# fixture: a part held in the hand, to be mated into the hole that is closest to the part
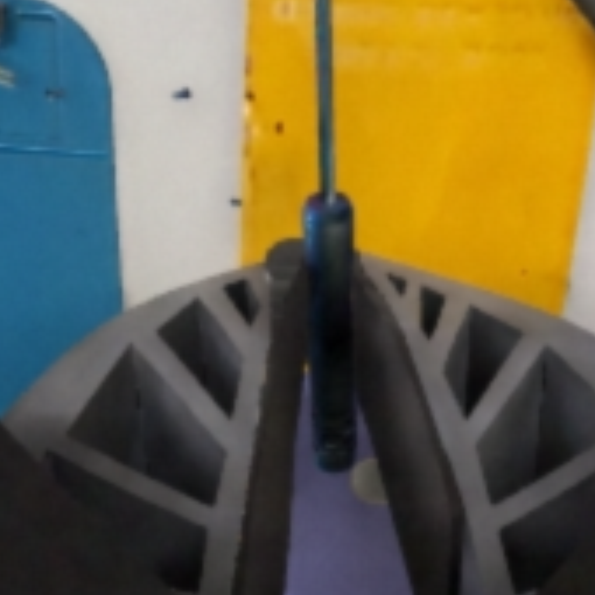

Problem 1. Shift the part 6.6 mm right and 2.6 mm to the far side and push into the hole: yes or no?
No. Tilt the part's back end 5 deg right and 10 deg to the near side, pivoting on its leading end. Then make that move, and push it straight in.
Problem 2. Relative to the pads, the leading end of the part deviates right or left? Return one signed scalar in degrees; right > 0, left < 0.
0
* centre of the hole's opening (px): (378, 480)
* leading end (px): (334, 460)
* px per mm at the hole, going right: 6.8
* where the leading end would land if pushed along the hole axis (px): (331, 489)
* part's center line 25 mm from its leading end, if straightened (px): (345, 355)
